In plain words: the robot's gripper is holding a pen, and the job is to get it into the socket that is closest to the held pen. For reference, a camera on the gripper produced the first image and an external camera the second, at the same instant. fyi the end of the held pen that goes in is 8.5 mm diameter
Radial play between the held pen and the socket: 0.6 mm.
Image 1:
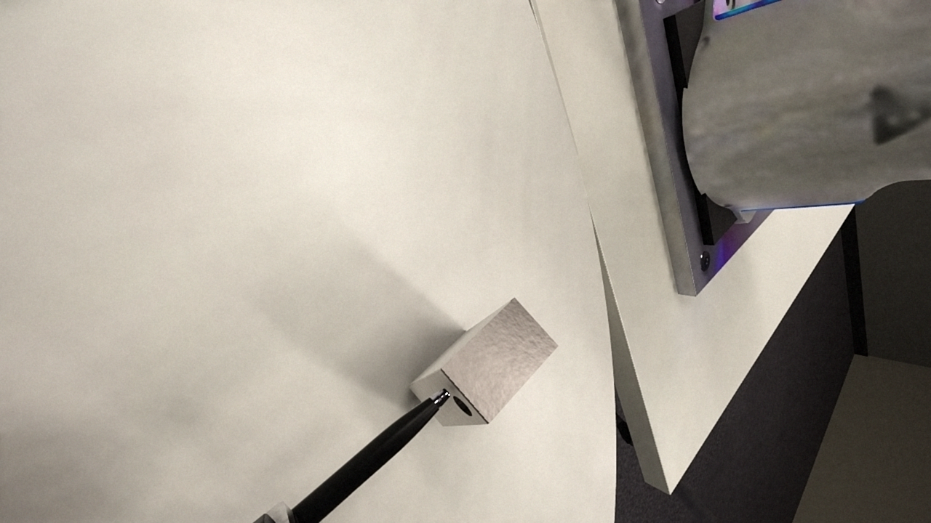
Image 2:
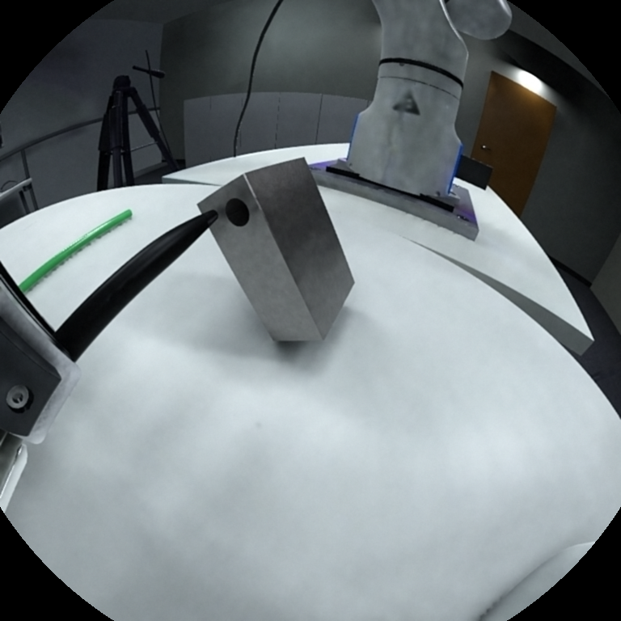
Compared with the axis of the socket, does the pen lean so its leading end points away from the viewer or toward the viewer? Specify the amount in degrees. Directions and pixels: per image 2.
Toward, 3°

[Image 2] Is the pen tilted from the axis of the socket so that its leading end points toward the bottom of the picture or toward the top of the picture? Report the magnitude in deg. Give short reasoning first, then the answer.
Leading end at [214, 214]
50 mm back along its center line: [88, 321]
If it were straight, that would be at [78, 305]
The difference has a component of 19.2 px toward the bottom of the picture
At about 4.22 px/mm, that's 19.2 / 4.22 = 4.5 mm
Its back end leans asin(4.5 / 50) = 5° that way, so its leading end points toward the top of the picture
=> Up, 5°

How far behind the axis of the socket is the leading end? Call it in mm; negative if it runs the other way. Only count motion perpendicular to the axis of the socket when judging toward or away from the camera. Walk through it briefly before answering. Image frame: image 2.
Image 2: leading end at [214, 214], socket at [237, 212]
Image 1: leading end at [447, 391], socket at [462, 406]
Let g be the gap along the axis, d the offset away from image 2's camera, and s the offset downward in image 2
s ≈ -2.9 mm
In image 2 it looks 6.6 mm out along the axis: 0.69 g + 0.72 d + 0.02 s = 6.6
In image 1 it looks 0.4 mm out along the axis: 0.97 g - 0.04 d + 0.24 s = 0.4
Solving: g = 1.5 mm, d = 7.9 mm
=> 7.9
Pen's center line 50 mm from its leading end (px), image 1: [325, 498]
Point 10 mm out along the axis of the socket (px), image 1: [442, 426]
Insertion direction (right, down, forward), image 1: [0.68, -0.57, 0.45]
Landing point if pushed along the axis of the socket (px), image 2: [217, 212]
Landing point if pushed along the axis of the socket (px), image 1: [450, 389]
